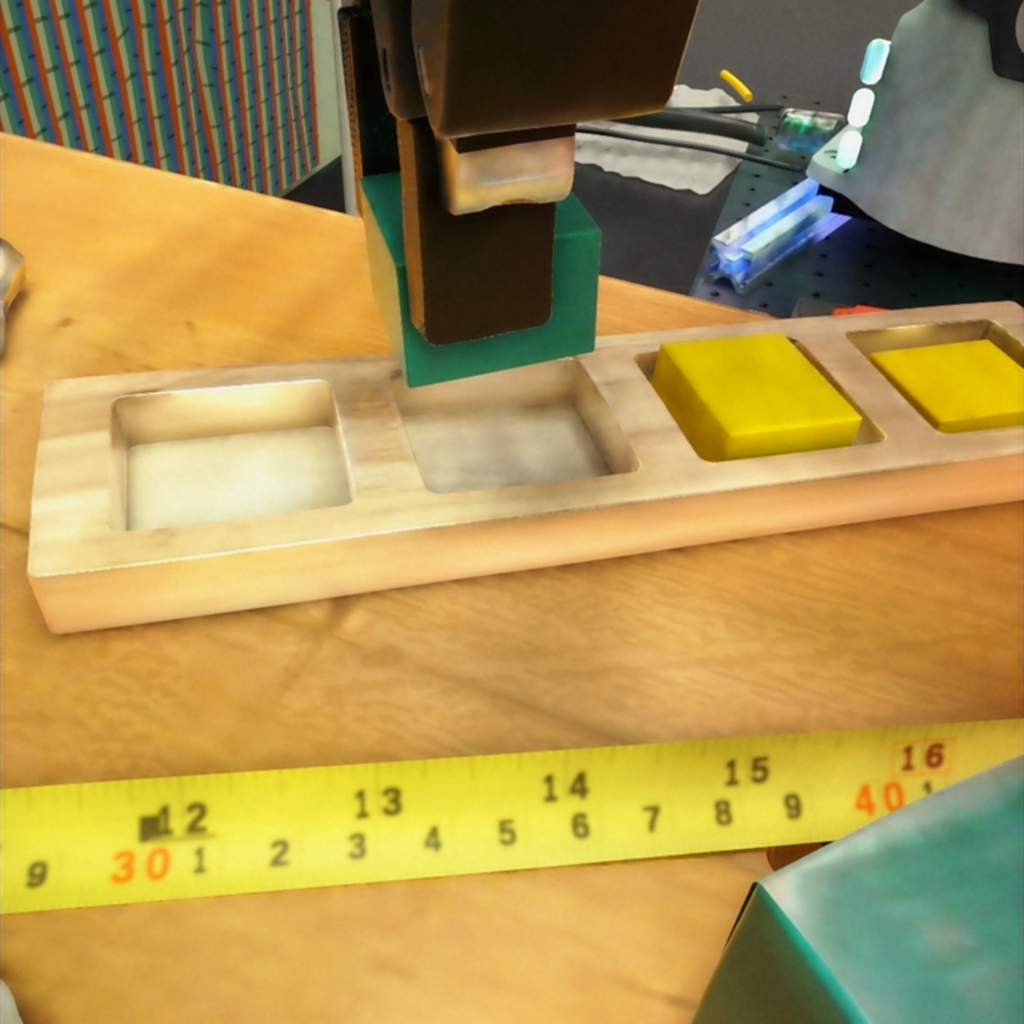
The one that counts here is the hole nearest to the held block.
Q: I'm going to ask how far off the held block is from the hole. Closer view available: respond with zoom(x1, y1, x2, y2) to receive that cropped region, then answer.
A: zoom(180, 110, 740, 670)
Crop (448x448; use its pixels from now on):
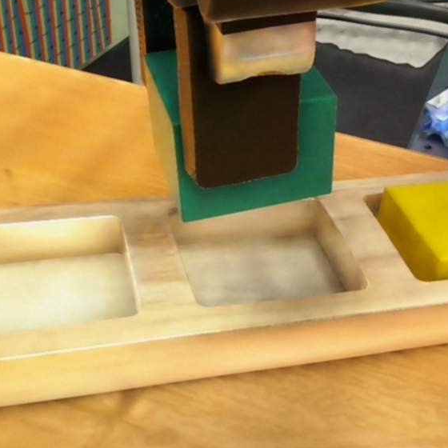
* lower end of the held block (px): x=239, y=170
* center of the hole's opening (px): x=264, y=248
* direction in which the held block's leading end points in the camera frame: [0.02, 0.72, 0.70]
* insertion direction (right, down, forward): [-0.08, 0.76, 0.65]
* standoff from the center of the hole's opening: 14.3 mm
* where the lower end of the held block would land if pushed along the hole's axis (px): x=236, y=222

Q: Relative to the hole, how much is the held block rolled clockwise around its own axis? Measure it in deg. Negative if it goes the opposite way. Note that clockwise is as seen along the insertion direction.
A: -1

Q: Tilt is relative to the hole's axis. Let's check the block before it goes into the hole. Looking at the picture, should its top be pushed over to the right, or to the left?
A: Right

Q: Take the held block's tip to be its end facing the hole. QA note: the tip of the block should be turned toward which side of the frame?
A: Left

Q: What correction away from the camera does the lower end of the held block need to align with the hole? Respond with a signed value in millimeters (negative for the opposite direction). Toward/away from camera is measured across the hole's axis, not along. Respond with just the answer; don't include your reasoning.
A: -9.7

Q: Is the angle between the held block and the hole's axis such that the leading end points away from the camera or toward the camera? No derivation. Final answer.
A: away

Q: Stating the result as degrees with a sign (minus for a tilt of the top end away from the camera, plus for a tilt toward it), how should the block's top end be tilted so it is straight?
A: -4°
